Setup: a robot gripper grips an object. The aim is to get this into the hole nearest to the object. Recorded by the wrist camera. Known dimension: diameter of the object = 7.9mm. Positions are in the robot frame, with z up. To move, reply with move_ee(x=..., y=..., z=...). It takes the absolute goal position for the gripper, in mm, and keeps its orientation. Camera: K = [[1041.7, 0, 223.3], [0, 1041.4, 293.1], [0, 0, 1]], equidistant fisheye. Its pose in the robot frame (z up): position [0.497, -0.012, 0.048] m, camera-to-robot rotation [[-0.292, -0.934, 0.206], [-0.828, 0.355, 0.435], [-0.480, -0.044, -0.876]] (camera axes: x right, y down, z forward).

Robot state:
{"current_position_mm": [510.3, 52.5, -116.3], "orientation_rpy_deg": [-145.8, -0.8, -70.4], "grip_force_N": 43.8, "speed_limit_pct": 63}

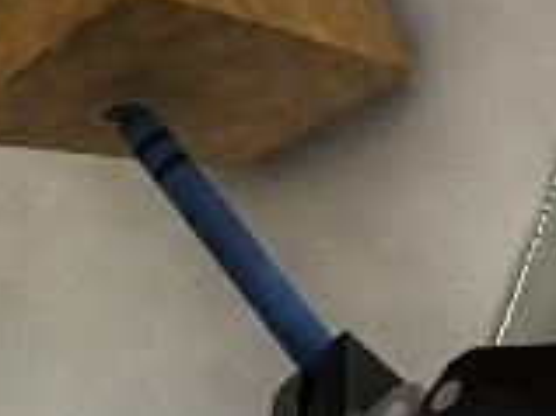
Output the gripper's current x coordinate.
510.3

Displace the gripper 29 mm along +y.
move_ee(x=510.3, y=81.5, z=-116.3)
